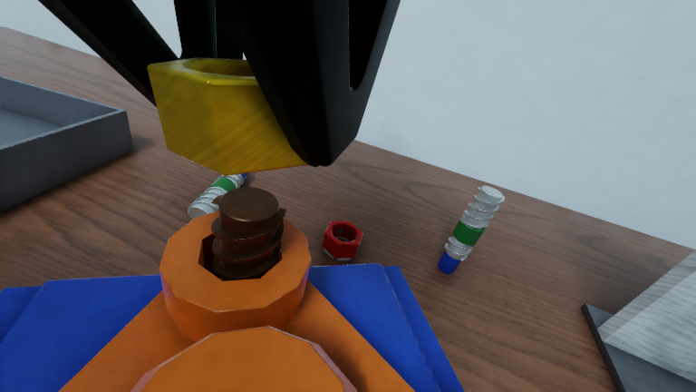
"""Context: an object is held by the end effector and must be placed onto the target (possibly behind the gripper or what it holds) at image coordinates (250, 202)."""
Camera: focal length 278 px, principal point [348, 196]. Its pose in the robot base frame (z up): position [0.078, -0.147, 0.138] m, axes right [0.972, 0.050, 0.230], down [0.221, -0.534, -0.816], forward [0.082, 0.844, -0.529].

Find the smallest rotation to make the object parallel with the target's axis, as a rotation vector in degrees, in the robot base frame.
[2, 8, 0]
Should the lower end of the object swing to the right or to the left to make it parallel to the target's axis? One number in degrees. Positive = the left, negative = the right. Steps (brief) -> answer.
Lower end at [255, 144]
10 mm back along its center line: [251, 98]
If it were straight, that would be at [257, 100]
The difference has a component of 6.6 px to the left
At about 5.11 px/mm, that's 6.6 / 5.11 = 1.3 mm
Its top leans asin(1.3 / 10) = 7° that way, so its lower end points to the right
Final answer: 7
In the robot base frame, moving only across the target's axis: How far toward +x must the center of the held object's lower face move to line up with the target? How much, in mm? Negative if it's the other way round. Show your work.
Move to the right ≈ -0.4 mm, along [0.96, 0.30, 0.00]
Move further from the camera ≈ 5.5 mm, along [-0.30, 0.96, 0.00]
x: -0.4 × 0.96 + 5.5 × -0.3 = -2.0 mm
Final answer: -2.0
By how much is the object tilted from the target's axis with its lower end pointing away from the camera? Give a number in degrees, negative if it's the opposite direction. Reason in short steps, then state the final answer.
If it were straight, the object would be seen about 65° from end-on
It's seen about 70° from end-on
Its top leans 70 - 65 = 5° further from the camera, so its lower end points nearer to the camera
Final answer: -5
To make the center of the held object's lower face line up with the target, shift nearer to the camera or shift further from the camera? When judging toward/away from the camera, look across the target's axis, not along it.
further
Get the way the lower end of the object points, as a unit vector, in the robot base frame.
[0.15, -0.04, -0.99]
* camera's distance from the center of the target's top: 8.3 cm
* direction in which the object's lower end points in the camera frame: [-0.09, 0.86, 0.50]
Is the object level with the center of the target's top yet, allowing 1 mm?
no
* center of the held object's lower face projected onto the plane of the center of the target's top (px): [251, 214]
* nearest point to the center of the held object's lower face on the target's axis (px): [253, 134]
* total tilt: 9 degrees
